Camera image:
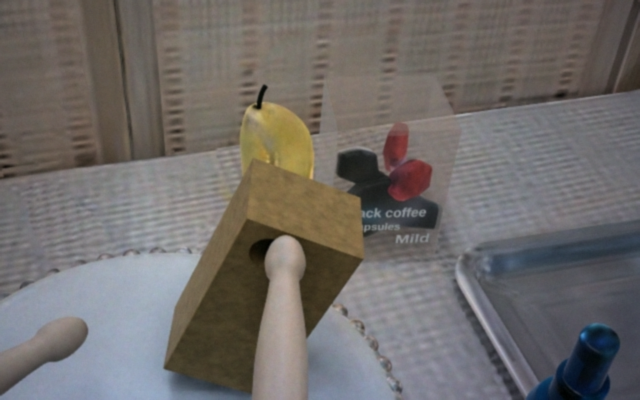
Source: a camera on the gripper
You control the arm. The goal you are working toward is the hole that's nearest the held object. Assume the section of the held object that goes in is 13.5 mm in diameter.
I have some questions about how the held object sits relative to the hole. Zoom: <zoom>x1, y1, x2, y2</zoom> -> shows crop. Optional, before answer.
<zoom>190, 170, 400, 380</zoom>
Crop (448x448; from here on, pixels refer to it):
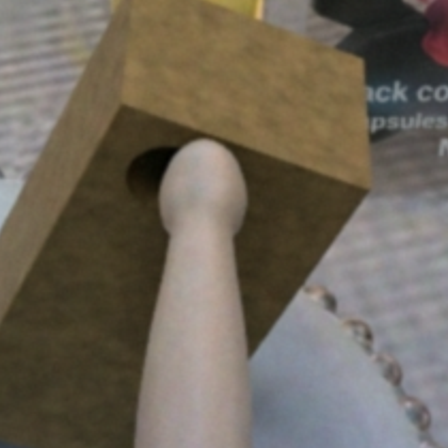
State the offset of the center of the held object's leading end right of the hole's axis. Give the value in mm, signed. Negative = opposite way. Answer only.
5.4
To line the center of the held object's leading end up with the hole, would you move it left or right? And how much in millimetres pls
5.4 mm left
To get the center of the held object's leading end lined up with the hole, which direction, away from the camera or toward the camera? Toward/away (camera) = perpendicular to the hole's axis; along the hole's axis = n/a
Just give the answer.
away
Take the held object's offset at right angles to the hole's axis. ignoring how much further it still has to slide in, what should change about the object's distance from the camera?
make it farther
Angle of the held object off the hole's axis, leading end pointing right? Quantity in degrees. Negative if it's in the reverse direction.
0
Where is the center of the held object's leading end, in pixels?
(204, 150)
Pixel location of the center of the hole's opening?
(169, 179)
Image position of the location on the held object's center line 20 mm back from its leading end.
(201, 241)
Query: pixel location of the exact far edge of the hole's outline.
(168, 210)
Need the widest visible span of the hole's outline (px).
88
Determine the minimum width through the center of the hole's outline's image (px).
63
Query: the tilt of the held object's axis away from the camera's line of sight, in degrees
43
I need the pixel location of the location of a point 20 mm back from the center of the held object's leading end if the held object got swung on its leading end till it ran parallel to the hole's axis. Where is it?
(200, 240)
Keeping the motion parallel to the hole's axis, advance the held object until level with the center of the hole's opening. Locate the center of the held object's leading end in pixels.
(204, 147)
